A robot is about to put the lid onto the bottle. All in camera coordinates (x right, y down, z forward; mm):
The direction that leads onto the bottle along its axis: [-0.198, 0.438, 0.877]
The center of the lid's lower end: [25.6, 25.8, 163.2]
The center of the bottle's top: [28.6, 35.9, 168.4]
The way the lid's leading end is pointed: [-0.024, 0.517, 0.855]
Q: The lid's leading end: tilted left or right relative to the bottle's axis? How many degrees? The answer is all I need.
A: 10.0 degrees right
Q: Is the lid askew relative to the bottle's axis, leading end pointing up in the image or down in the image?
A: down
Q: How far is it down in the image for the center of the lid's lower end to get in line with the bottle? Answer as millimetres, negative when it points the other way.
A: +6.7
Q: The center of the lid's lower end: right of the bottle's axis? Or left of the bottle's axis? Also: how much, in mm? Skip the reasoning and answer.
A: 4.8 mm left
